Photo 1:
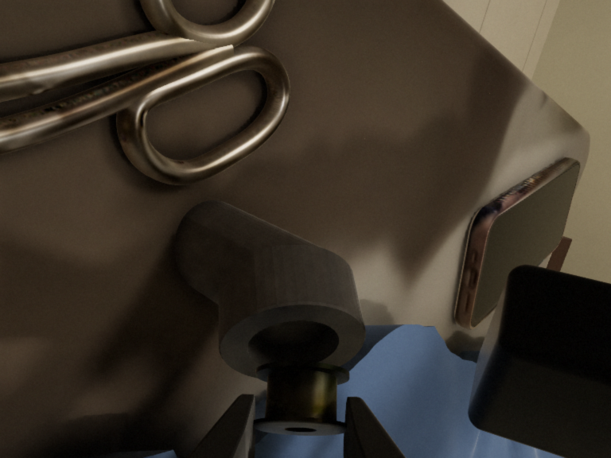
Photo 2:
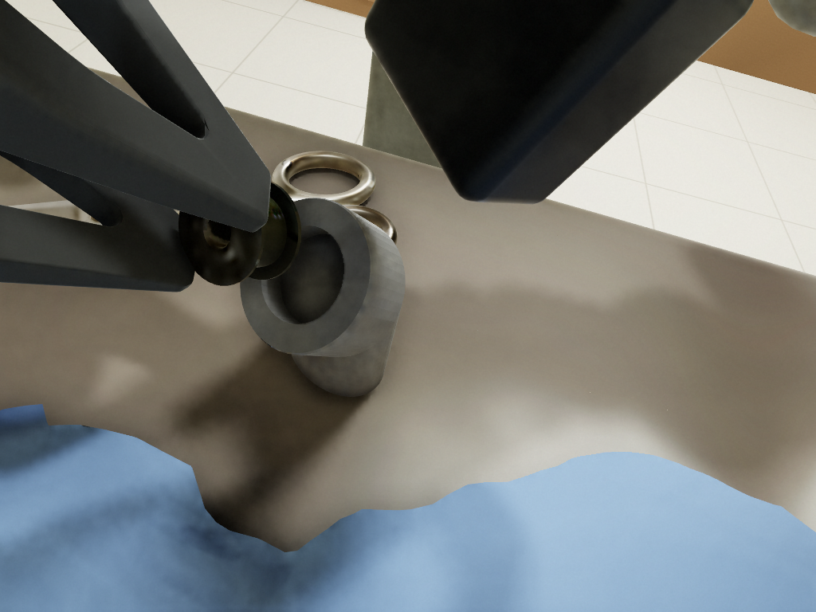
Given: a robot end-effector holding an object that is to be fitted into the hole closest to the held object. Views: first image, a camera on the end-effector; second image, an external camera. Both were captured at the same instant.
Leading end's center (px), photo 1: (302, 372)
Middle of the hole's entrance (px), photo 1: (293, 346)
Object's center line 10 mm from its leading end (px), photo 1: (300, 421)
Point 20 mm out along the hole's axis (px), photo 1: (302, 427)
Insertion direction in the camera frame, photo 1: [-0.11, -0.74, 0.67]
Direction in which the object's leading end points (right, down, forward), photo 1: [0.04, -0.88, 0.47]
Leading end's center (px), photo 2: (260, 230)
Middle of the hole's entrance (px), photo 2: (300, 274)
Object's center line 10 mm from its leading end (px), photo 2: (223, 230)
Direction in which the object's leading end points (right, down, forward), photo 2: [0.41, -0.16, 0.90]
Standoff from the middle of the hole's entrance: 11.1 mm
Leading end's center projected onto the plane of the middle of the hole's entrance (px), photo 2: (294, 243)
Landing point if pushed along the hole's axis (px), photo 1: (297, 329)

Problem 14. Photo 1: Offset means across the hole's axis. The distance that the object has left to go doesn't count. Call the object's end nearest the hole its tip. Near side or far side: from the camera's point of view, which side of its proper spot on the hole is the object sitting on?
Near side

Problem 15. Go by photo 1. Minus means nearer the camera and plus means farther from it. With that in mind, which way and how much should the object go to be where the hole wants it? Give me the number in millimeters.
+7.5 mm

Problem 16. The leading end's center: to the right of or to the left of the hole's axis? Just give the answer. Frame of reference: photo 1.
Right

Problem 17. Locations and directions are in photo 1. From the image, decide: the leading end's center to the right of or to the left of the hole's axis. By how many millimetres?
Right, 1.4 mm

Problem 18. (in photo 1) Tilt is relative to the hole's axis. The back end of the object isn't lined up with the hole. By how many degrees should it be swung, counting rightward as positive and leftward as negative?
+8.9°

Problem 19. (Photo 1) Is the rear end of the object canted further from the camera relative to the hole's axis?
Yes
